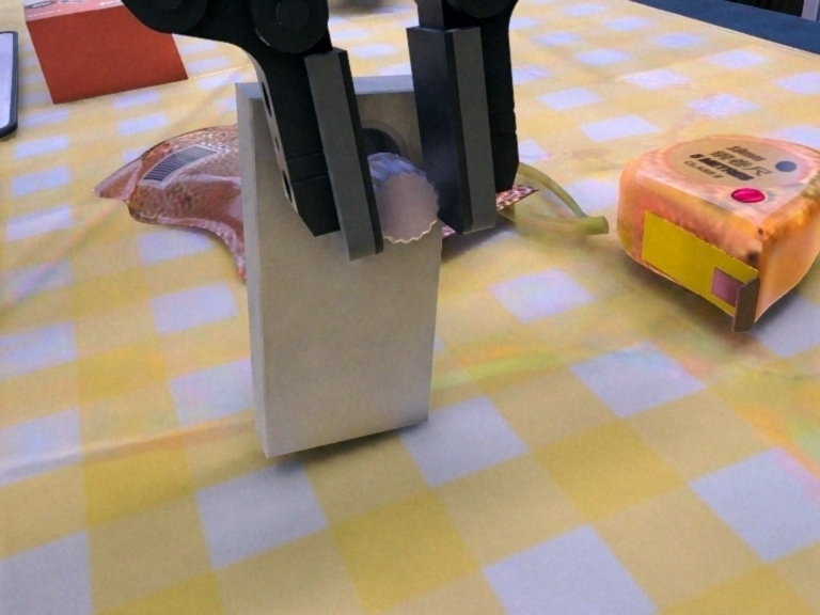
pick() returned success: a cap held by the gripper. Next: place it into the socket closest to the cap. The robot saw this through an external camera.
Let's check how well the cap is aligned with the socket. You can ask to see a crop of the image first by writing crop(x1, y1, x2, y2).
crop(260, 80, 450, 270)
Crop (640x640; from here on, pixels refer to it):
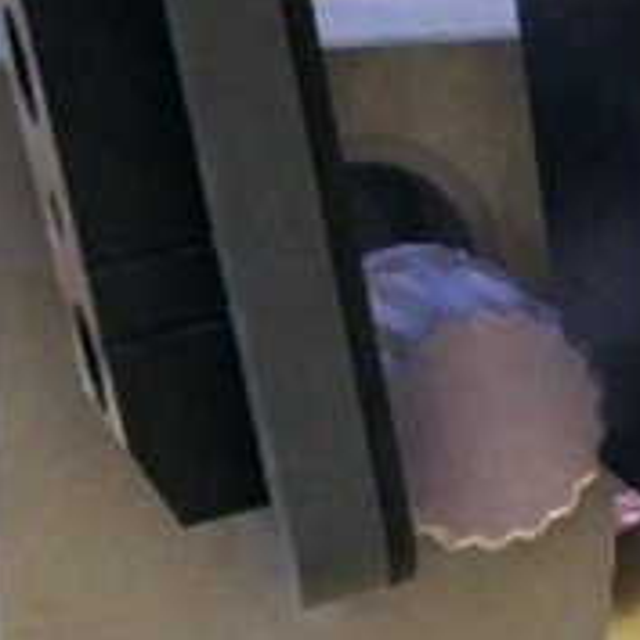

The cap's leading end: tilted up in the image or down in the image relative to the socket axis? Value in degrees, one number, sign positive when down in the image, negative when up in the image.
12.1

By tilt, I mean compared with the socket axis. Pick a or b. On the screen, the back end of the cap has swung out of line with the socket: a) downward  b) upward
b

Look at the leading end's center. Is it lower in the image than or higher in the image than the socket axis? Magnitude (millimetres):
3 mm lower

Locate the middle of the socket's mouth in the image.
(352, 295)

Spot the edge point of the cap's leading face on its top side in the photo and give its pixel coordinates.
(406, 245)

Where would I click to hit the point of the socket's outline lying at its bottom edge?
(355, 422)

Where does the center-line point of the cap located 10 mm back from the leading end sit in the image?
(460, 407)

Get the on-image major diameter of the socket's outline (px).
276

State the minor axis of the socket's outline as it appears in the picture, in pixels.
243

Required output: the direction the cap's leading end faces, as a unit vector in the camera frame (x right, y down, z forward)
[-0.29, -0.29, 0.91]

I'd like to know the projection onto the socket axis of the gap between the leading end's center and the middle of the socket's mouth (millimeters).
9

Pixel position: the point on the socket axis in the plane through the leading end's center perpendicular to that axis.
(403, 343)

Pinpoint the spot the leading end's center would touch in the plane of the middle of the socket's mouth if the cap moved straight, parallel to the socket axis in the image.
(365, 331)
